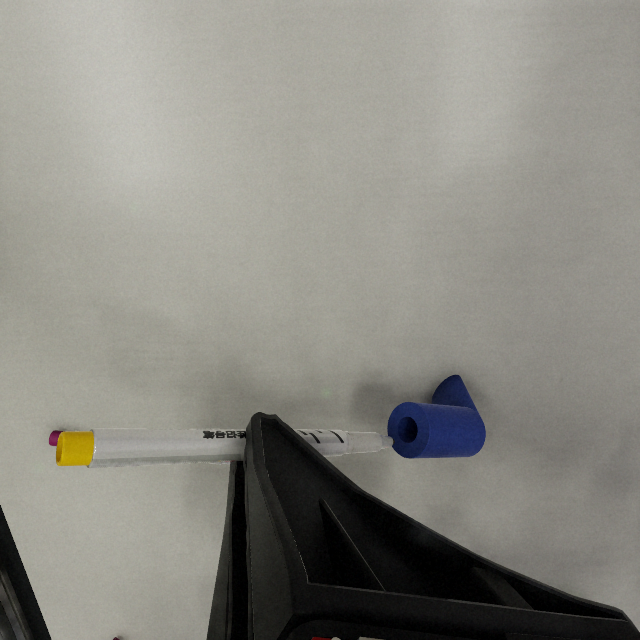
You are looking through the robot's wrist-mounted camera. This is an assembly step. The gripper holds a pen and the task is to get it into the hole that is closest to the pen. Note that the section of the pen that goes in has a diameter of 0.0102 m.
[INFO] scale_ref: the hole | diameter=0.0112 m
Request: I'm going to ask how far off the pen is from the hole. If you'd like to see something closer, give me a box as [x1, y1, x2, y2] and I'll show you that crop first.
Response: [320, 370, 440, 490]
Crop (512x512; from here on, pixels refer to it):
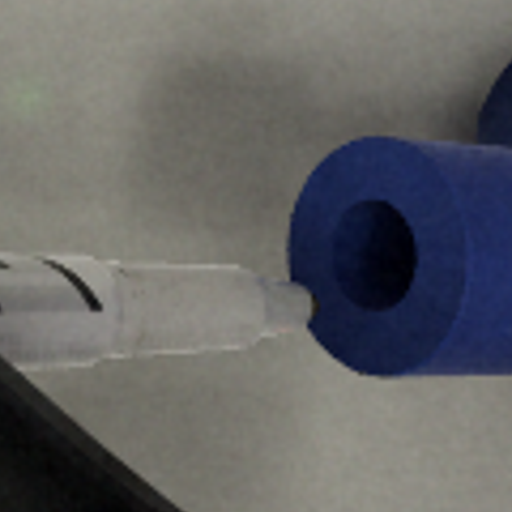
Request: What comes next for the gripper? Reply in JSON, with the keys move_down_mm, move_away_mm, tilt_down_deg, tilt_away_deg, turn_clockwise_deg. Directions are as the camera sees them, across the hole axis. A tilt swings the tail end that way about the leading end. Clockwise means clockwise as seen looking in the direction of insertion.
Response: {"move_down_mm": -5.2, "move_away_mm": -6.0, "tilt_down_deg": -1, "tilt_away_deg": 0, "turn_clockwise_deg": 0}
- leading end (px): (314, 305)
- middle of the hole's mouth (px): (373, 254)
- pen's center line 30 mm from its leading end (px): (97, 310)
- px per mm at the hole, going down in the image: 10.0
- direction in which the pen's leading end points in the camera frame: [0.78, 0.15, 0.61]
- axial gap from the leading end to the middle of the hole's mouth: 0.24 cm
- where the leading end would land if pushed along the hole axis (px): (329, 305)
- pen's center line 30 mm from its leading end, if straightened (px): (98, 303)
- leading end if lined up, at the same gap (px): (357, 254)
